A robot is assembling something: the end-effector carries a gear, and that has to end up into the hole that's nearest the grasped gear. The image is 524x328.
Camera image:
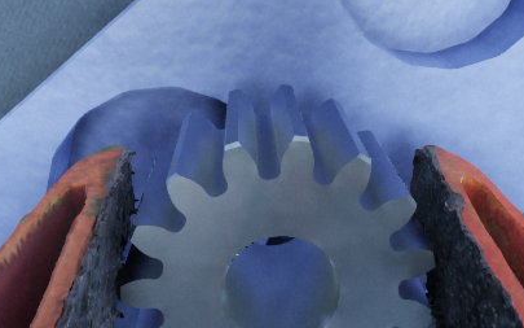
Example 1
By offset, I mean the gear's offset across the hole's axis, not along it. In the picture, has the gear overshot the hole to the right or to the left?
It has overshot to the right.

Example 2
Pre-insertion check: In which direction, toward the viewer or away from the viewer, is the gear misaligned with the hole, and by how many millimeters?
Toward the viewer, 6 mm

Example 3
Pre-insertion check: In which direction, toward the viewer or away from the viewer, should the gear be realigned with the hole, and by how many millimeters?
Away from the viewer, 6 mm

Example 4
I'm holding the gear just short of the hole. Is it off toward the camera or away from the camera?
It's off toward the camera.
